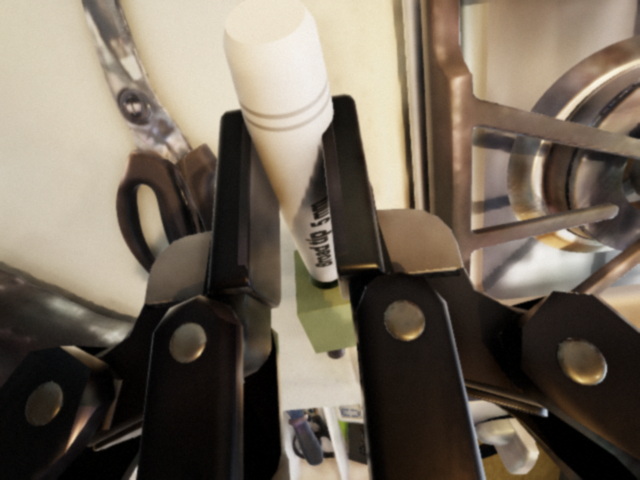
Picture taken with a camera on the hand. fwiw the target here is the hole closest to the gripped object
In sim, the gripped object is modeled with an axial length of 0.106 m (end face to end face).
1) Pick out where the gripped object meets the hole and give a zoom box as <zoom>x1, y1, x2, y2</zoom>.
<zoom>210, 110, 420, 320</zoom>
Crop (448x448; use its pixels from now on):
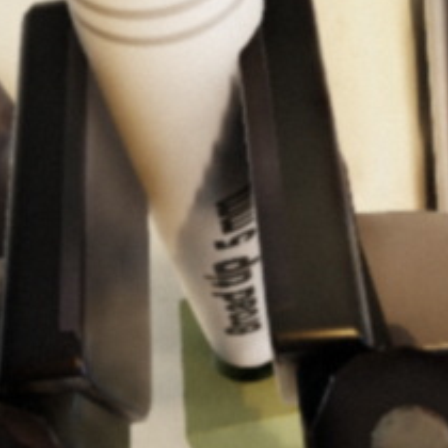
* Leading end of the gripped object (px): (247, 327)
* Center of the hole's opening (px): (251, 347)
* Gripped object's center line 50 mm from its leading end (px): (220, 222)
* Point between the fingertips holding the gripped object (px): (182, 52)
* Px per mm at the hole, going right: 4.4
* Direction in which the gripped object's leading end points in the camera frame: [0.10, 0.39, 0.92]
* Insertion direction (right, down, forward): [0.20, 0.70, 0.69]
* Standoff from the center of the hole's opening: 6.4 mm
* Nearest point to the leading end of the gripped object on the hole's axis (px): (246, 330)
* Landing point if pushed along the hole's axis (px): (252, 345)
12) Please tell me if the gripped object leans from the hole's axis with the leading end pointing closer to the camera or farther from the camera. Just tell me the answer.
Farther
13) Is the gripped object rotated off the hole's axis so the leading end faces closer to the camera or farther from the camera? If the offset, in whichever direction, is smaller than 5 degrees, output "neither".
Farther
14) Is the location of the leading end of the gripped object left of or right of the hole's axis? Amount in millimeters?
Right, 0.4 mm
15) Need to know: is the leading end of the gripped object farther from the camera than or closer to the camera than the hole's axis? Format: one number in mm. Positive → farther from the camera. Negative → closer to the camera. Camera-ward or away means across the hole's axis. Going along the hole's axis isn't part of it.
0.5
